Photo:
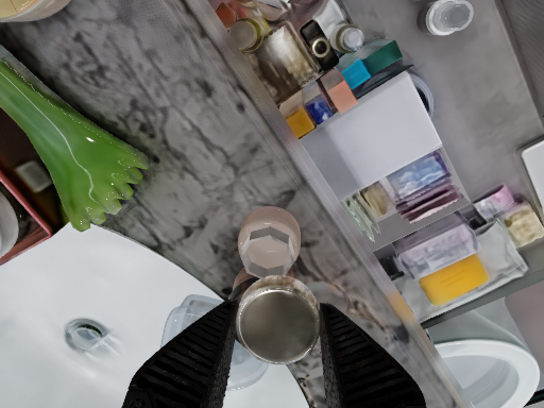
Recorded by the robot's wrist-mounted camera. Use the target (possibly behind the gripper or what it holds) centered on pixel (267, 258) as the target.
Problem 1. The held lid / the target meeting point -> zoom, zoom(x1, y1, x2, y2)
zoom(190, 150, 400, 360)
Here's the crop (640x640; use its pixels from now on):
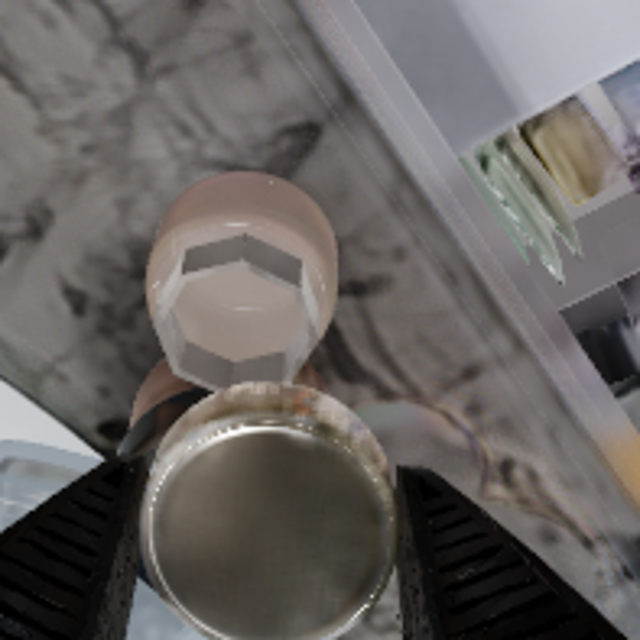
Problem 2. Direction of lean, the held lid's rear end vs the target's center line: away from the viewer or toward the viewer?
toward
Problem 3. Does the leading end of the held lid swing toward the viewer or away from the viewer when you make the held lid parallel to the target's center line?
toward
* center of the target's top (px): x=235, y=331
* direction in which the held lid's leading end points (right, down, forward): [0.04, -0.17, 0.98]
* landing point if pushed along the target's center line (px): x=280, y=334
